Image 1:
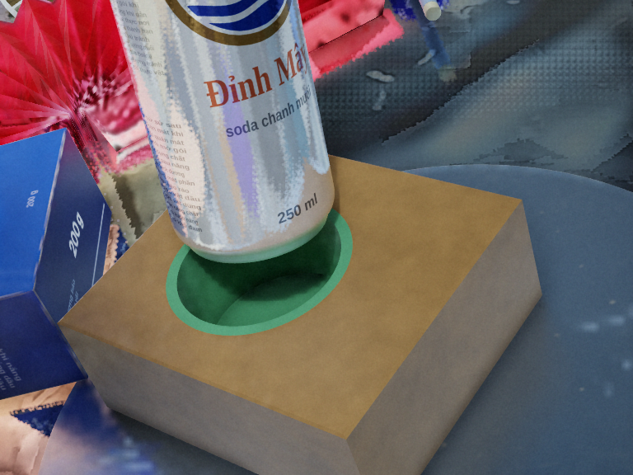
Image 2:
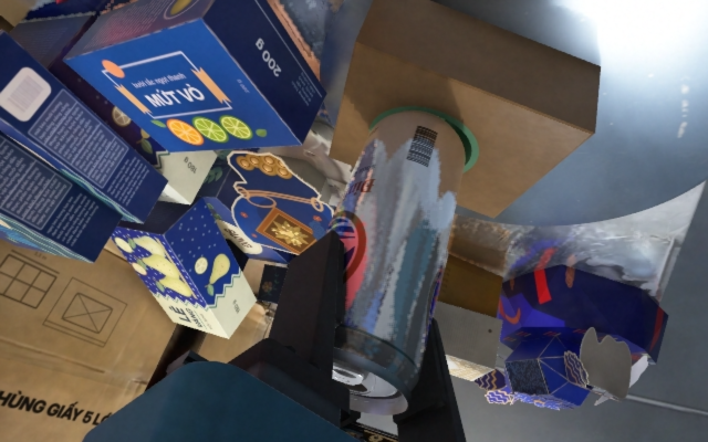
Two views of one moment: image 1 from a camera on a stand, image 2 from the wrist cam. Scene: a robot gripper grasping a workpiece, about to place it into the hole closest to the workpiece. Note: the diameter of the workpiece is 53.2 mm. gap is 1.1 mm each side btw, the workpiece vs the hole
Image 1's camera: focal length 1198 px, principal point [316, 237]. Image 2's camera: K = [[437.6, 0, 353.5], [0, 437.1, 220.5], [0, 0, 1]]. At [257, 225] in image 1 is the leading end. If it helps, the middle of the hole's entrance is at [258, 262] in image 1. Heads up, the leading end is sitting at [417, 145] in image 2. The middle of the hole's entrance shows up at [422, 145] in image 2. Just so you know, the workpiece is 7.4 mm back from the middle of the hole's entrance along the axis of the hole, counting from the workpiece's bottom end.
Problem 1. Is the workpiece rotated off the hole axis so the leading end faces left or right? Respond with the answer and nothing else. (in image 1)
left
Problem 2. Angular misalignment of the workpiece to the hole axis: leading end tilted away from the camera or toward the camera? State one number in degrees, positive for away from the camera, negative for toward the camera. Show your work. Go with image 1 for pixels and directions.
If it were straight, the workpiece would be seen about 52° from end-on
It's seen about 61° from end-on
Its tail end leans 61 - 52 = 9° away from the camera, so its leading end points toward the camera
Final answer: -9
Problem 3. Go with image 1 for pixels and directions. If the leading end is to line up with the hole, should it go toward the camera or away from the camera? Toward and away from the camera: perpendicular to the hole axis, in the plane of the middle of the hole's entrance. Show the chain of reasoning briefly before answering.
Image 1: leading end at [257, 225], hole at [258, 262]
Image 2: leading end at [417, 145], hole at [422, 145]
Let g be the gap along the axis, d the offset away from image 1's camera, and s the offset to the right in image 1
s ≈ 4.5 mm
In image 1 it looks 11.0 mm out along the axis: 0.77 g + 0.64 d = 11.0
In image 2 it looks 0.4 mm out along the axis: 0.8 g - 0.43 d - 0.41 s = 0.4
Solving: g = 7.3 mm, d = 8.4 mm
Final answer: toward
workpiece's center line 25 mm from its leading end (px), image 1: [241, 157]
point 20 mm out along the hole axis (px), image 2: [413, 174]
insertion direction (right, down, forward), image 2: [0.30, -0.86, 0.42]
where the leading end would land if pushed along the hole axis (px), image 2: [420, 135]
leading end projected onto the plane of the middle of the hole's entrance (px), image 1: [264, 241]
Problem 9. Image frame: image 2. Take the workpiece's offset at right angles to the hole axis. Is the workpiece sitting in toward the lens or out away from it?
in
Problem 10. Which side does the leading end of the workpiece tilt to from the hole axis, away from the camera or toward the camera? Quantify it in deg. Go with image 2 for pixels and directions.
12 deg away
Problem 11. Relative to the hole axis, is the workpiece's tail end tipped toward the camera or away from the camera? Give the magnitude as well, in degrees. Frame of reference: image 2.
12 deg toward
